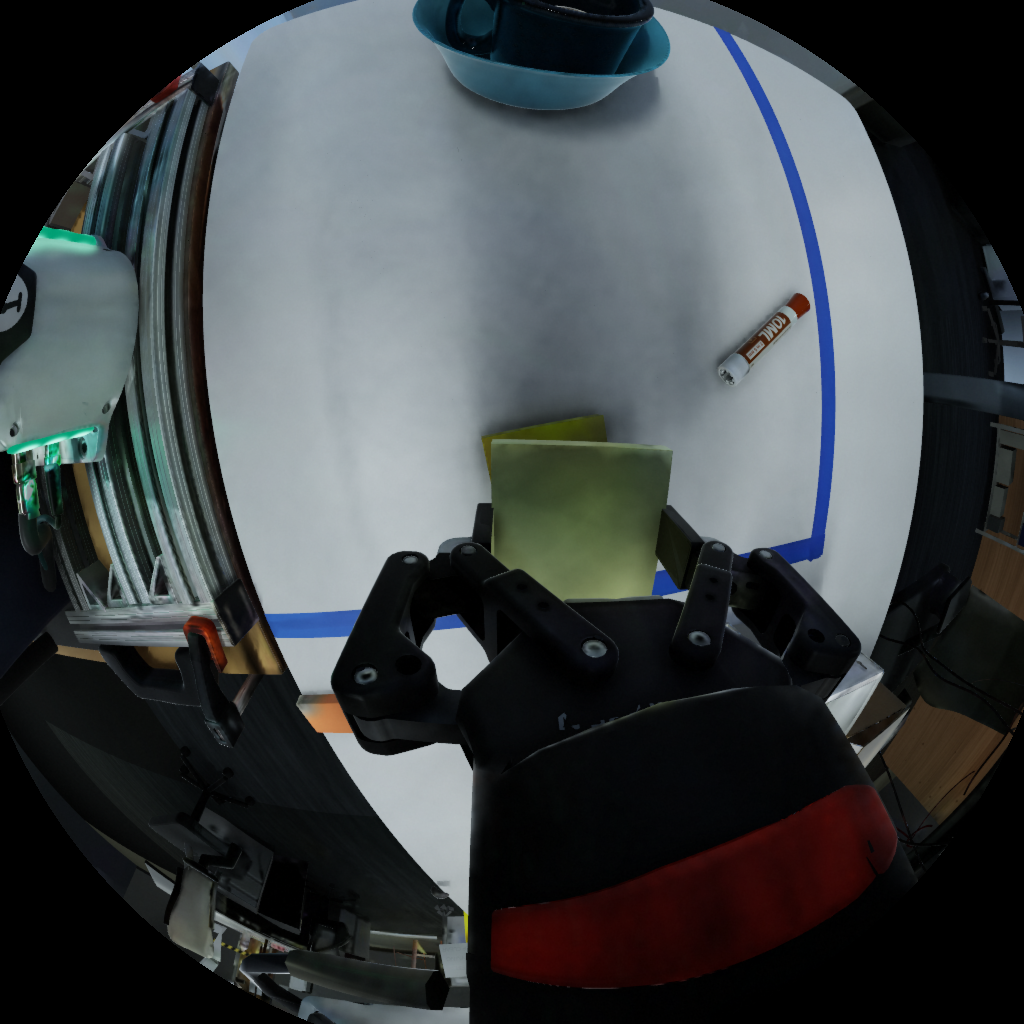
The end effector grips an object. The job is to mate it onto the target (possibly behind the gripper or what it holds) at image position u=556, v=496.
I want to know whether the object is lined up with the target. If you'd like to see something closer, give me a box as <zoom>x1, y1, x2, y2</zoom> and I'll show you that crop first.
<zoom>400, 310, 710, 620</zoom>
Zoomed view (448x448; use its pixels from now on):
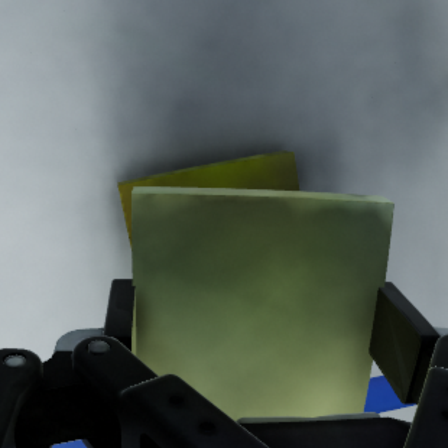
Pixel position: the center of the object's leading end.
[256, 310]
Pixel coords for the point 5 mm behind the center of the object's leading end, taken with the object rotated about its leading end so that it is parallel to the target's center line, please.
[261, 315]
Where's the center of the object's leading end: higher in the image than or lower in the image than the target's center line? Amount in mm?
higher, 4 mm
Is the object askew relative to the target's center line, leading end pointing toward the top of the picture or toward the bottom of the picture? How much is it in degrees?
up, 3.0°
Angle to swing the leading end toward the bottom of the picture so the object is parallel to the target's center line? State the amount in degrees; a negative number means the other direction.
3.0
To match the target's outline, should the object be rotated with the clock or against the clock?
against
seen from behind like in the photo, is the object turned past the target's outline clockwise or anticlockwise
clockwise
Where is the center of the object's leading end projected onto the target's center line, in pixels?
[270, 322]
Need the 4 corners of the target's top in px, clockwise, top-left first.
[116, 184], [294, 150], [318, 344], [159, 382]
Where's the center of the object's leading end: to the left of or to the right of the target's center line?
left
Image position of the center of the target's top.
[226, 269]
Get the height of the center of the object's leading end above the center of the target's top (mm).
67 mm
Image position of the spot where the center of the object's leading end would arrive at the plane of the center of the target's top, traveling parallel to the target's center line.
[215, 260]
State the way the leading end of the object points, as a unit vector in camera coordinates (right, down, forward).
[-0.01, -0.34, 0.94]
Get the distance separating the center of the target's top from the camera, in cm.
23.7 cm
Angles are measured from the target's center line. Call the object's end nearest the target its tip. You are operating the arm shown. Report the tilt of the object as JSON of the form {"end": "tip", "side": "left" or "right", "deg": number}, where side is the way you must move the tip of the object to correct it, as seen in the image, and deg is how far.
{"end": "tip", "side": "left", "deg": 5.4}
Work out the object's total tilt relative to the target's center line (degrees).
6.1°
